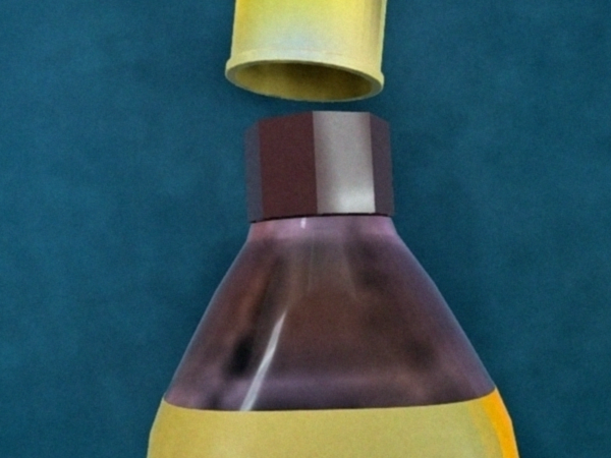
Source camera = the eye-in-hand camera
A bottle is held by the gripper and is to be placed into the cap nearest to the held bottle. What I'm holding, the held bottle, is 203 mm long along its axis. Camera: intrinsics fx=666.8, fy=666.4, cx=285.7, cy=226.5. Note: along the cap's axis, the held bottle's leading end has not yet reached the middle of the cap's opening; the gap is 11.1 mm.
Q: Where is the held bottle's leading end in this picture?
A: [315, 126]
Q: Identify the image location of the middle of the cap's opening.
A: [303, 83]
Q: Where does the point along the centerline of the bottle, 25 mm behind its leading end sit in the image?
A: [321, 259]
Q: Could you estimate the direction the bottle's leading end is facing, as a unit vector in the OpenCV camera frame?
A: [-0.04, -1.00, 0.06]
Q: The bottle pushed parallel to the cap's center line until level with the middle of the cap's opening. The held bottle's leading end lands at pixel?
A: [320, 68]
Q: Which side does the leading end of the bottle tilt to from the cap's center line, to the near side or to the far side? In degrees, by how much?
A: 1.3° to the far side
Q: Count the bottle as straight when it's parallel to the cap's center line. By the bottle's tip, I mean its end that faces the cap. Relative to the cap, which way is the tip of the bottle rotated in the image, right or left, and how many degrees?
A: Left, 7.6 degrees
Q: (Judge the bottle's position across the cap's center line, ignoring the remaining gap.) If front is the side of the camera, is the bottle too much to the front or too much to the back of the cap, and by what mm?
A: Too much to the front, 12.0 mm.
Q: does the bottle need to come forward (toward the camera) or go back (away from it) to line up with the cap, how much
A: back, 12.0 mm
